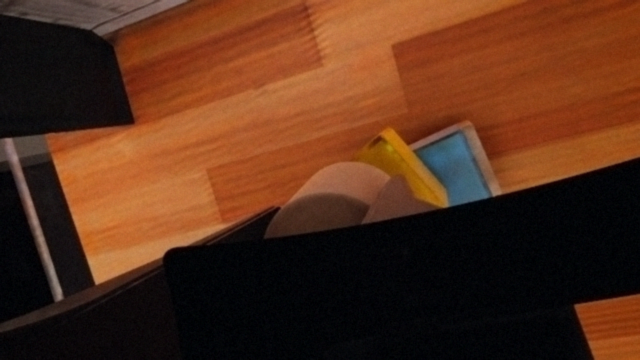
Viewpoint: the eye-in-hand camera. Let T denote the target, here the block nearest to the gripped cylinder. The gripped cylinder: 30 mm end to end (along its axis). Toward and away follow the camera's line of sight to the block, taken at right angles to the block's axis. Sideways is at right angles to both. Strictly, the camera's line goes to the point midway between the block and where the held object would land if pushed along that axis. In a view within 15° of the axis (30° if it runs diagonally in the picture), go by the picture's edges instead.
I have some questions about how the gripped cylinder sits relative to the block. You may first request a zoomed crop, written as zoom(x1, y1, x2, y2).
zoom(220, 80, 500, 360)
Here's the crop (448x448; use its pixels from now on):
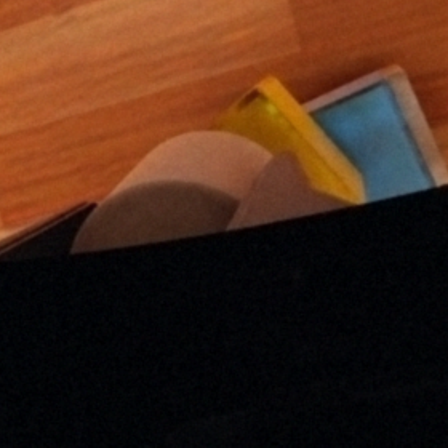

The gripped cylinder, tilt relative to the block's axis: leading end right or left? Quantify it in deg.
Left, 3°
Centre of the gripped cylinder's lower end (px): [212, 217]
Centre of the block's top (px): [247, 202]
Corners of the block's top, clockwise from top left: [133, 193], [256, 84], [369, 212], [239, 314]
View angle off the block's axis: 15°
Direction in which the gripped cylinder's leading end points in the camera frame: [0.22, -0.24, 0.95]
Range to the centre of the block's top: 13.6 cm
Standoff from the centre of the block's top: 13.4 mm
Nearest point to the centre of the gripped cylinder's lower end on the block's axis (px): [237, 222]
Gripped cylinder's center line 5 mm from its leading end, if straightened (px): [206, 225]
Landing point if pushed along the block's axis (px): [224, 199]
